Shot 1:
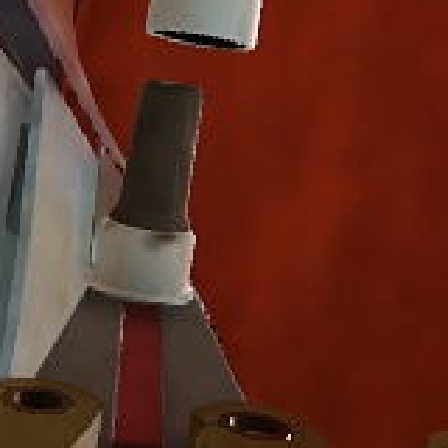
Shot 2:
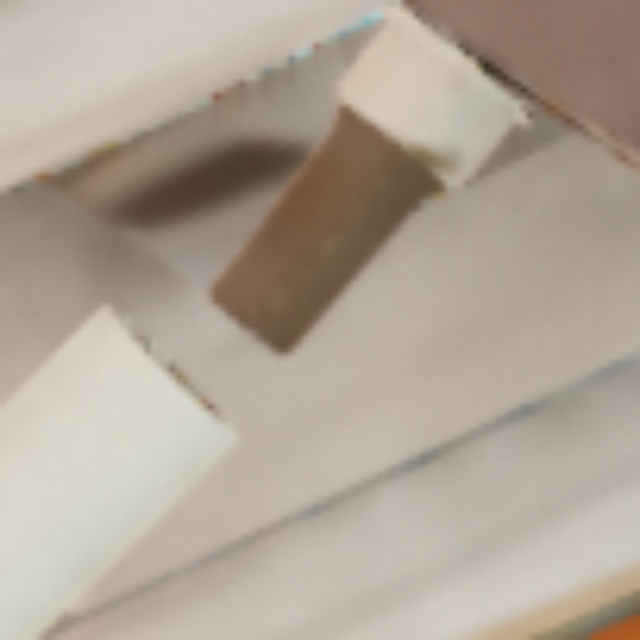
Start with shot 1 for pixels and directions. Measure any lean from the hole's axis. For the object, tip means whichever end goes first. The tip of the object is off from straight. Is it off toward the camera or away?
toward

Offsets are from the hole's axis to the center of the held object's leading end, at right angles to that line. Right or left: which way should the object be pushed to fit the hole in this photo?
It should be pushed to the right.

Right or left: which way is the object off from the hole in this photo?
It's off to the left.
